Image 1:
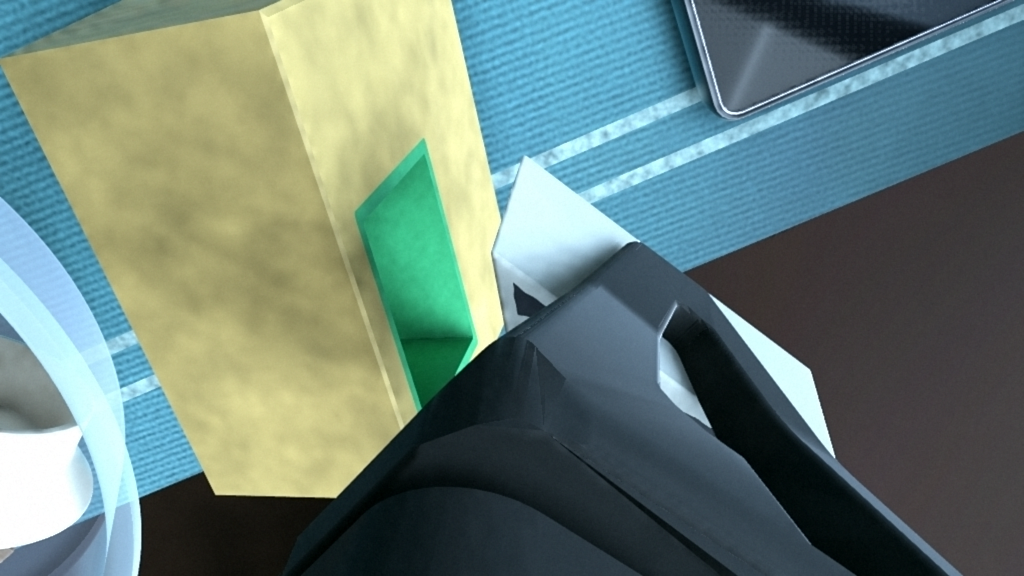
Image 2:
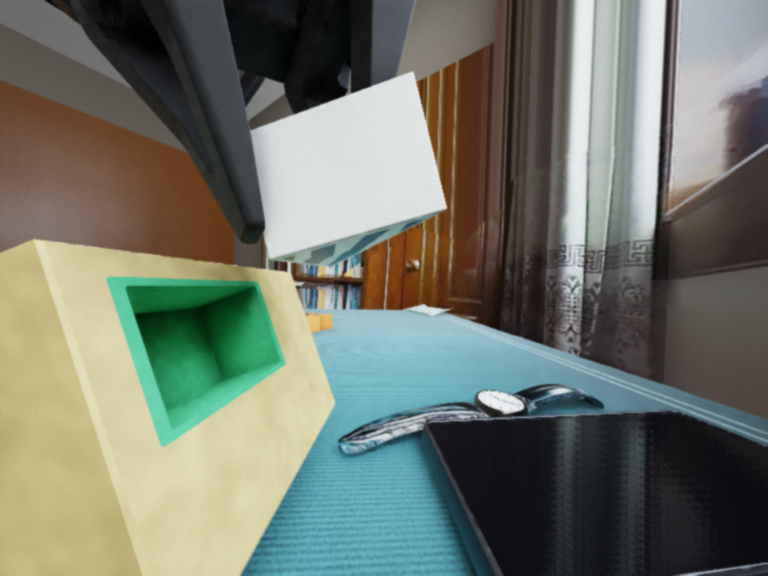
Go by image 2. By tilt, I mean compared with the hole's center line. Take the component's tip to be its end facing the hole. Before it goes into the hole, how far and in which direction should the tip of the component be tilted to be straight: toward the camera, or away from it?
4.4° toward the camera

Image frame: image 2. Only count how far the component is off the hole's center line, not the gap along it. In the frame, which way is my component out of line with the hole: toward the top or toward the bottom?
top

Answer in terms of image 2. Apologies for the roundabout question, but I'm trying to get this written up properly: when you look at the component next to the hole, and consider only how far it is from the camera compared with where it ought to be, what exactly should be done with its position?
Move it closer to the camera

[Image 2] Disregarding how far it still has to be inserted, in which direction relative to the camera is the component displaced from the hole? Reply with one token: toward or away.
away

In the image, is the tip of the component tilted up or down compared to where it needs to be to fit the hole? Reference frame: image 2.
up

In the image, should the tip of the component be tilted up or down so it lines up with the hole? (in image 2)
down

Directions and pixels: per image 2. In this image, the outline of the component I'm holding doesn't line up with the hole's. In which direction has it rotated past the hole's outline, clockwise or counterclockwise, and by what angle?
Counterclockwise, 1.7°.

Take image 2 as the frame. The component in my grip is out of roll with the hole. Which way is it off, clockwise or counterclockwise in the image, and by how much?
Counterclockwise, by 1.7°.

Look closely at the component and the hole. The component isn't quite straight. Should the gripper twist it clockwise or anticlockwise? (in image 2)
clockwise
